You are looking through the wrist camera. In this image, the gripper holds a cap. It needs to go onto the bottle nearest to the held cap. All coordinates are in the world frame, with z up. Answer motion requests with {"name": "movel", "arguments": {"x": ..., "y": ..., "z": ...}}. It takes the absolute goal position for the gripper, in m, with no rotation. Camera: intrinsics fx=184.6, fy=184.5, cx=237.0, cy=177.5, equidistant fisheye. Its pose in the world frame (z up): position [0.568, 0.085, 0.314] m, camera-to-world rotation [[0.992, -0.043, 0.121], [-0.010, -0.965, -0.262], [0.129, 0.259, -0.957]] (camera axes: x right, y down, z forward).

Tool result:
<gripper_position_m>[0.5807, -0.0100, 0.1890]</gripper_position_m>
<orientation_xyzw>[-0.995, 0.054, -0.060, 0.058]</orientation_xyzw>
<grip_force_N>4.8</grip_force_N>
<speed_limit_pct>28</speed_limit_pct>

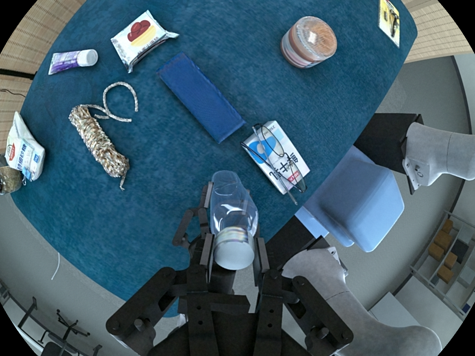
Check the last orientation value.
[-0.995, 0.054, -0.060, 0.058]
